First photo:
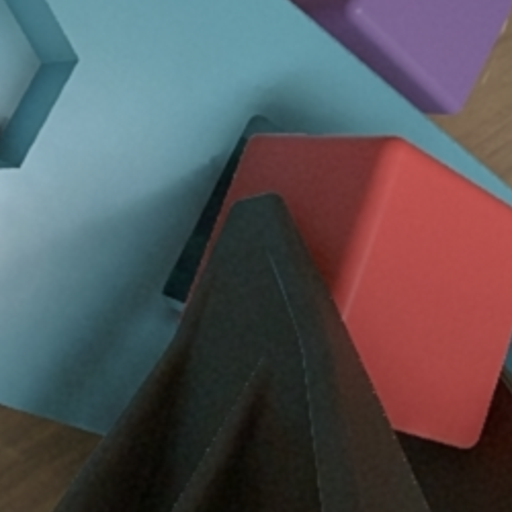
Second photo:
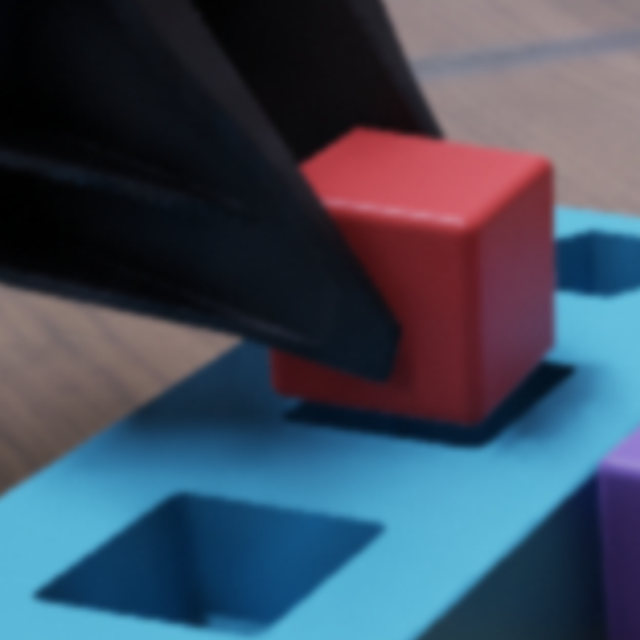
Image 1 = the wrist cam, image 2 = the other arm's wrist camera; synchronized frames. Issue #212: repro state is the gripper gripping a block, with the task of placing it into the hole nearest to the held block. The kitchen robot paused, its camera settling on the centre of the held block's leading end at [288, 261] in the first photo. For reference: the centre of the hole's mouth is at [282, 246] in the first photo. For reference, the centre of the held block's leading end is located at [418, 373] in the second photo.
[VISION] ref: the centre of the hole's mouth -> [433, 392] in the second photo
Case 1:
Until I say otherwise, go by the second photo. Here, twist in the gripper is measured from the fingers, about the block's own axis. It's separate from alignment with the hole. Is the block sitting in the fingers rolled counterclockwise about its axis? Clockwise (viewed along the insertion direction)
Yes

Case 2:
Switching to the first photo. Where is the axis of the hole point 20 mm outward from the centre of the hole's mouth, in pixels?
[342, 267]

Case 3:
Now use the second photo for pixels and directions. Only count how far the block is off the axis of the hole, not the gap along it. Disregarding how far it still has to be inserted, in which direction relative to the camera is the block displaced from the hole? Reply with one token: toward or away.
away

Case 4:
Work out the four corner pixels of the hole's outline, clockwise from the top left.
[275, 419], [389, 338], [581, 366], [480, 451]

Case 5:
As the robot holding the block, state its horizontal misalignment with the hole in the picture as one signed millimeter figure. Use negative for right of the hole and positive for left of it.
+2 mm

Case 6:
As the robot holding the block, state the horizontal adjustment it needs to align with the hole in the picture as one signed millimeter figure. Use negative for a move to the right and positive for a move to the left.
-2 mm

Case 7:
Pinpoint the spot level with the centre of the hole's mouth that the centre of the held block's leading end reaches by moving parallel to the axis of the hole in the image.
[420, 391]

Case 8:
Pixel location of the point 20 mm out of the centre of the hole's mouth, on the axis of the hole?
[423, 296]

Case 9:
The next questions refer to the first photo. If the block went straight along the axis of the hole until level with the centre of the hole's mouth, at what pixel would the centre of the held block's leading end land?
[278, 257]

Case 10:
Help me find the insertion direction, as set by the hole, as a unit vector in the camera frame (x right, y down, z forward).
[-0.52, -0.15, 0.84]

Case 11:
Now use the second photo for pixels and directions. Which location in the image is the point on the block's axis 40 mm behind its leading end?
[410, 178]

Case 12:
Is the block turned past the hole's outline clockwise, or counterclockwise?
counterclockwise

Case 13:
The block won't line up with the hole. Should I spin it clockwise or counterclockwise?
Spin it 5° clockwise.

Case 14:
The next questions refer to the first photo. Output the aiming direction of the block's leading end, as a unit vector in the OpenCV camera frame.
[-0.53, -0.10, 0.84]

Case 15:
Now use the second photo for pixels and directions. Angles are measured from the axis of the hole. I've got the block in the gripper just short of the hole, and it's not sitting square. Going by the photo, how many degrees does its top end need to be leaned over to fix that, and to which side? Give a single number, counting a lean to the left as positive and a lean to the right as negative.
3°

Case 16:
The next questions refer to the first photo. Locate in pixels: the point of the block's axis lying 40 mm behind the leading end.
[436, 303]

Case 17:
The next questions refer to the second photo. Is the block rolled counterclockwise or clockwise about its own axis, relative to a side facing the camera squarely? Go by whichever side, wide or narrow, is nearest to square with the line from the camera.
Clockwise

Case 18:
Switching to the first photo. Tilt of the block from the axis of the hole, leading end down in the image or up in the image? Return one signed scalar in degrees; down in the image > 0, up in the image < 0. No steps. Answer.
3
